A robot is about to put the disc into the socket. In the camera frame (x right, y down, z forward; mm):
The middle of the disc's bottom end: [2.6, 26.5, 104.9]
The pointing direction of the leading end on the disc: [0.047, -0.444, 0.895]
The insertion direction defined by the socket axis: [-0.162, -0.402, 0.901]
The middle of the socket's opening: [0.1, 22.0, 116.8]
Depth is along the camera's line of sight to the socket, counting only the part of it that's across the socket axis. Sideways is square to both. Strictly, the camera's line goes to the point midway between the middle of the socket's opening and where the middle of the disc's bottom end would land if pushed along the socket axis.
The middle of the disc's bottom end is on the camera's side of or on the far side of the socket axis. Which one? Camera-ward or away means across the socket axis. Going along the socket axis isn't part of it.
Camera's side

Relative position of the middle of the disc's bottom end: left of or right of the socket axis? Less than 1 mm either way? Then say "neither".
neither

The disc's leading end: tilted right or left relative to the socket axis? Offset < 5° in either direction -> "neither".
Right
